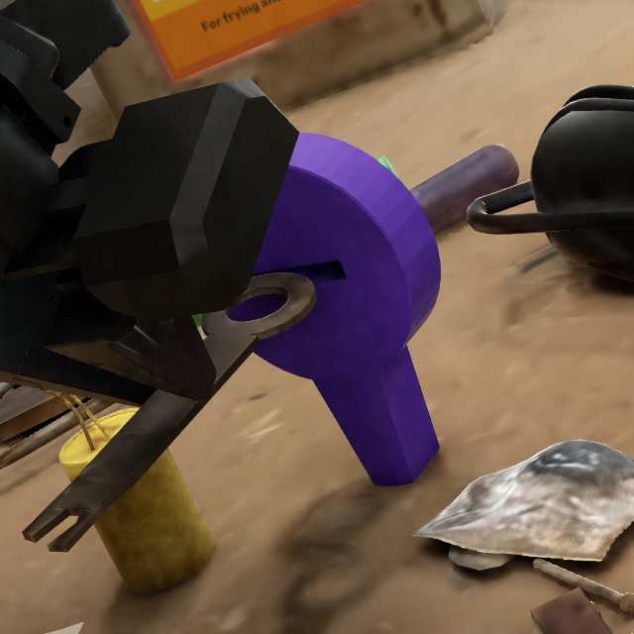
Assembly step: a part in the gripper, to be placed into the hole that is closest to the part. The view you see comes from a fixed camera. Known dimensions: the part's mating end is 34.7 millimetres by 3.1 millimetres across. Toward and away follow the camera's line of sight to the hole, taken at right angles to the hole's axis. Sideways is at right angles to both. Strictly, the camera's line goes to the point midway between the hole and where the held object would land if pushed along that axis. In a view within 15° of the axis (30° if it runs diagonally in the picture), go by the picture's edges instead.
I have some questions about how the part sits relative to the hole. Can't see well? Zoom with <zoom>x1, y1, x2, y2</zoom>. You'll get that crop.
<zoom>100, 210, 440, 550</zoom>
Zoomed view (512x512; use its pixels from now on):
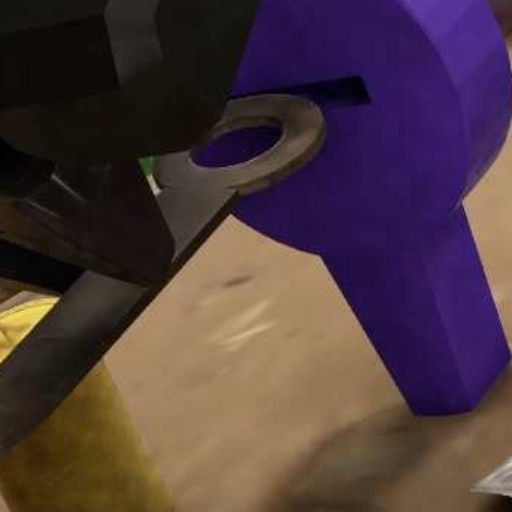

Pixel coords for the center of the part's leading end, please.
(281, 99)

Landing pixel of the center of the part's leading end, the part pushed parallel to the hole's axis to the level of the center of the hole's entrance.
(282, 97)

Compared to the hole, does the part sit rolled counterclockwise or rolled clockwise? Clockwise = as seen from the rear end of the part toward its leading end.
Clockwise

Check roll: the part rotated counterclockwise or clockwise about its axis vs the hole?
Clockwise

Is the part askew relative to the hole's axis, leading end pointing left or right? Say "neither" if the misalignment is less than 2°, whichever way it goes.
neither

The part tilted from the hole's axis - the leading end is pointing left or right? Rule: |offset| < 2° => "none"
none

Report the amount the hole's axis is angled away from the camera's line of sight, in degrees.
44°

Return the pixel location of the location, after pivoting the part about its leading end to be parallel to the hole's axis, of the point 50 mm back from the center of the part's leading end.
(166, 218)

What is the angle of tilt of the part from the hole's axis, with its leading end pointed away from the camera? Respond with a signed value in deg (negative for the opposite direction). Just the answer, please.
-1

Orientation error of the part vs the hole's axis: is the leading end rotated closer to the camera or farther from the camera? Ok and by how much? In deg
Closer, 1°

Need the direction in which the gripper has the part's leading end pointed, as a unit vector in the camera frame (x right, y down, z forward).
[0.47, -0.54, 0.70]

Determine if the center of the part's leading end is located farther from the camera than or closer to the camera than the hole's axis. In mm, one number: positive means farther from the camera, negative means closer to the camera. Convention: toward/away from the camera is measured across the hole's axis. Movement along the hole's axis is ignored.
2.5

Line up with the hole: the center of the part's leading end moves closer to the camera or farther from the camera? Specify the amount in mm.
Closer, 2.5 mm

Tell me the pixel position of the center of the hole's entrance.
(296, 100)

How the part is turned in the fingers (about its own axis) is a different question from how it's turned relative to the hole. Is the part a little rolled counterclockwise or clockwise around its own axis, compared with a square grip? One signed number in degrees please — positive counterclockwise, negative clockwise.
-10

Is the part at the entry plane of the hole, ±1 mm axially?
Yes
